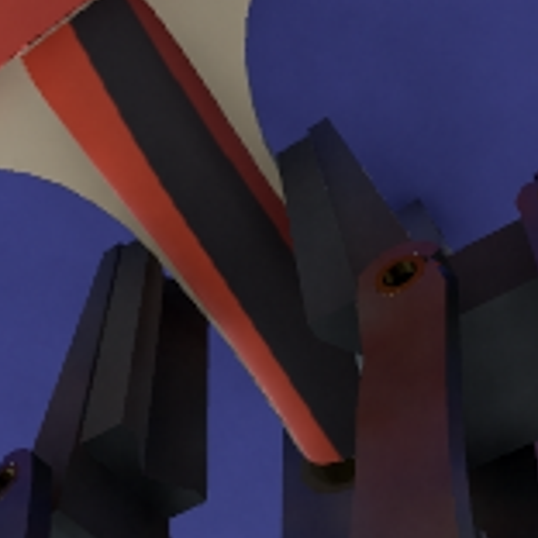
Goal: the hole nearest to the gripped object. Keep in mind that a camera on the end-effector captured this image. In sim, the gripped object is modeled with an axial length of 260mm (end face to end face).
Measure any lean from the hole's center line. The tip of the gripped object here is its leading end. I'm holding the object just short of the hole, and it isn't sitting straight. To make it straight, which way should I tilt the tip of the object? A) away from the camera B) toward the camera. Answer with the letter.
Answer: B
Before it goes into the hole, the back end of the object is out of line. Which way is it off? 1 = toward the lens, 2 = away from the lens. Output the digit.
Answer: 1
